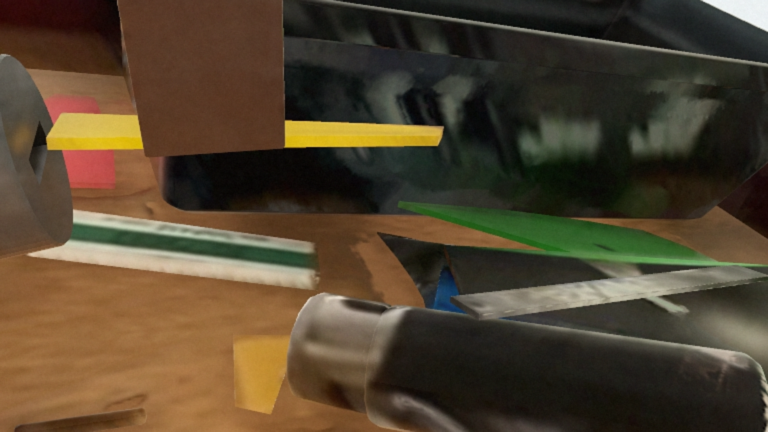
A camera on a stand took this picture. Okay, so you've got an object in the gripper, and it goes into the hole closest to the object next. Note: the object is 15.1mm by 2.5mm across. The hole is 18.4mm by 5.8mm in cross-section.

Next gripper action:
Swing the object's tail end 12.8° up in the image, pivoting on its leading end. Turn it 5.6° counterclockwise, as seen from its tail end. Shift the object 3.6 mm down in the image and 1.5 mm away from the camera. Then push it straight in.
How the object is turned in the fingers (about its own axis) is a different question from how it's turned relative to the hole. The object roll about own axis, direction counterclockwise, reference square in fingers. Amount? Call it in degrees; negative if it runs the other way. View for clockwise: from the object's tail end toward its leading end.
-6.8
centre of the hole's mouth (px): (39, 151)
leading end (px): (54, 130)
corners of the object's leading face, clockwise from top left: (61, 112), (62, 123), (47, 149), (46, 137)
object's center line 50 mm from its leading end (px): (300, 134)
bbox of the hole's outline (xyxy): [28, 120, 49, 185]
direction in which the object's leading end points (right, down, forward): [-0.97, 0.02, -0.25]
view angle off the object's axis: 78.3°
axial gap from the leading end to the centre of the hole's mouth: 4.3 mm
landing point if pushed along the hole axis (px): (32, 134)
